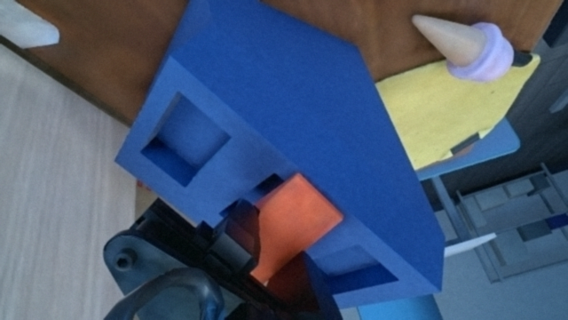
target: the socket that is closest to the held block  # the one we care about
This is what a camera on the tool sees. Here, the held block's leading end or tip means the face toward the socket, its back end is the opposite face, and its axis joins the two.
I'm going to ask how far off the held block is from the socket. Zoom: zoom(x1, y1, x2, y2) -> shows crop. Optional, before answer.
zoom(130, 50, 400, 320)
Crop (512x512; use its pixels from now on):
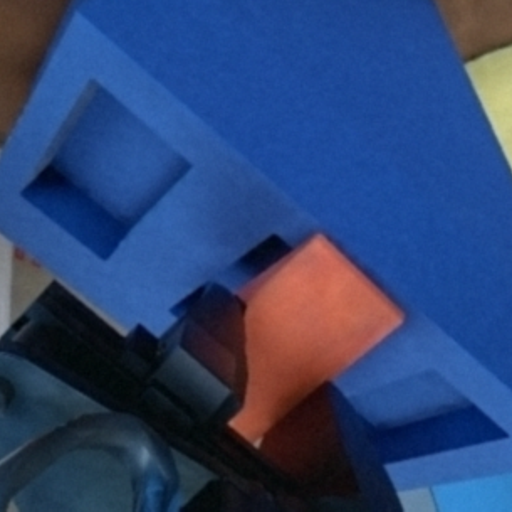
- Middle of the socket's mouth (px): (257, 311)
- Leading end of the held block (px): (290, 317)
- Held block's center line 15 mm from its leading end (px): (268, 361)
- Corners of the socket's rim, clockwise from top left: (167, 310), (274, 233), (366, 311), (244, 370)
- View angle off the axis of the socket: 57°
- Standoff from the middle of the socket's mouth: 4 mm
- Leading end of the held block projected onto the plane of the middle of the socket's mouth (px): (296, 305)

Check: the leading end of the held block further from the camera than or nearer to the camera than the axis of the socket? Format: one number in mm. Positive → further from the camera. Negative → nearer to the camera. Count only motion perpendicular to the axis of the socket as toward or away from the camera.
-11

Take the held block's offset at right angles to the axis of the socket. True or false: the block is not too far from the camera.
True

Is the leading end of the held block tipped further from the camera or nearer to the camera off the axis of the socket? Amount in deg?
5° further

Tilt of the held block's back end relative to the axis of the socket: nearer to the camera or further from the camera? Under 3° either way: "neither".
Nearer
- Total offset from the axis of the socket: 14 mm
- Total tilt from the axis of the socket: 5°
